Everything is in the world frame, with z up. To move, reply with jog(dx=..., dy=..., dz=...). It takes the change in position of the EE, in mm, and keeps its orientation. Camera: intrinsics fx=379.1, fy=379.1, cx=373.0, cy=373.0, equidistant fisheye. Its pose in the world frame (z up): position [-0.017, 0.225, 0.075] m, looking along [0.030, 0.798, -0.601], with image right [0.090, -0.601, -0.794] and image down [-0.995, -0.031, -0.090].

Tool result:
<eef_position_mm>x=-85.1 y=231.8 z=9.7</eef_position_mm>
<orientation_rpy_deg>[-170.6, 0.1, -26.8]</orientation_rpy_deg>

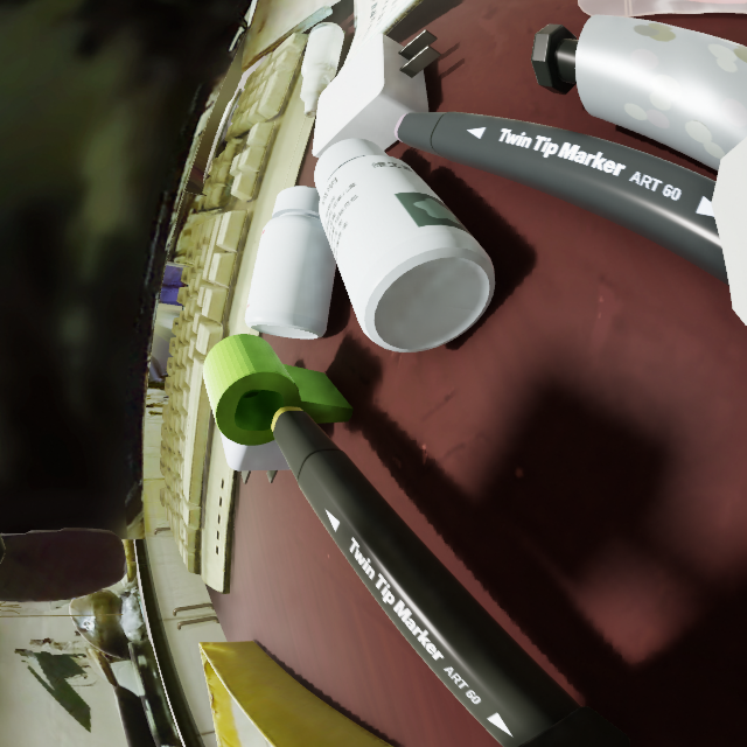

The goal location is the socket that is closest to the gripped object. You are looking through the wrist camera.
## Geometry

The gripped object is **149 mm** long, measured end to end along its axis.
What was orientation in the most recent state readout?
[-170.6, 0.1, -26.8]
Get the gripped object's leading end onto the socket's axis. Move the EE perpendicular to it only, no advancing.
jog(dx=1.9, dy=-1.0, dz=9.9)
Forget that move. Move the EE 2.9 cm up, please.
jog(dx=0.0, dy=0.0, dz=29.0)
